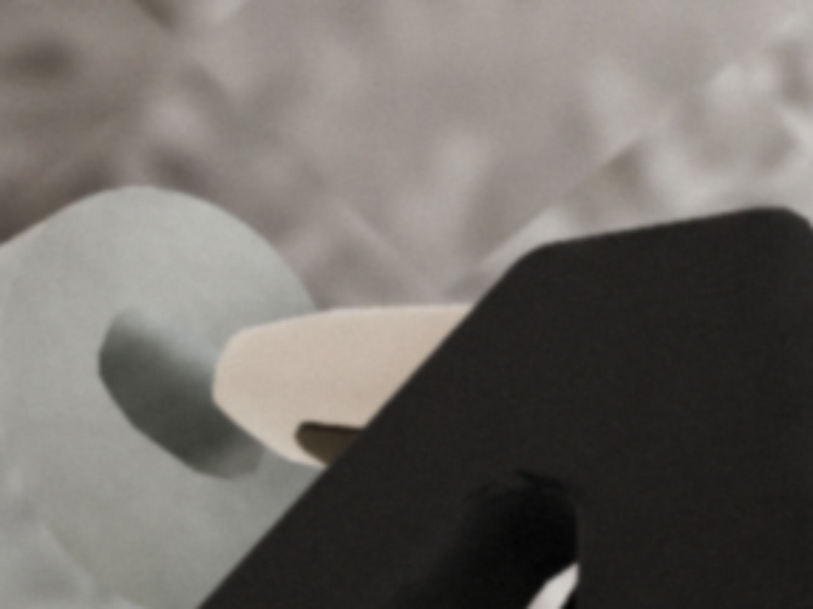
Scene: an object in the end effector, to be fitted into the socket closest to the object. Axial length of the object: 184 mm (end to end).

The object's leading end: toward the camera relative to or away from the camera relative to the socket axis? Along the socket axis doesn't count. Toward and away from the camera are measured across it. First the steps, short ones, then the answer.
Leading end at [239, 394], socket at [187, 393]
Gap along the axis ≈ 7.1 mm
Pushed straight in, it lands at [169, 422]
Its miss has a component of 27.1 px toward the camera
Scale that way ≈ 12.43 px/mm
Offset = 27.1 / 12.43 = 2.2 mm
Final answer: toward
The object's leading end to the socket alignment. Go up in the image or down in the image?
up
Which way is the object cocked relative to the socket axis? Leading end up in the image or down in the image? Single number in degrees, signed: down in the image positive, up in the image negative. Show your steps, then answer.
Leading end at [239, 394]
10 mm back along its center line: [355, 399]
If it were straight, that would be at [352, 349]
The difference has a component of 46.8 px down in the image
At about 18.3 px/mm, that's 46.8 / 18.3 = 2.6 mm
Its back end leans asin(2.6 / 10) = 15° that way, so its leading end points up in the image
Final answer: -15
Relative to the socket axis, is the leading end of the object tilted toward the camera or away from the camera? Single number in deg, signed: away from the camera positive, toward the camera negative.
5
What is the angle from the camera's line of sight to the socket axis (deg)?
40
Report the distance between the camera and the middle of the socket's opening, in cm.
10.6 cm
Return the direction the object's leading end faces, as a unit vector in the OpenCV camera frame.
[-0.69, 0.11, 0.72]
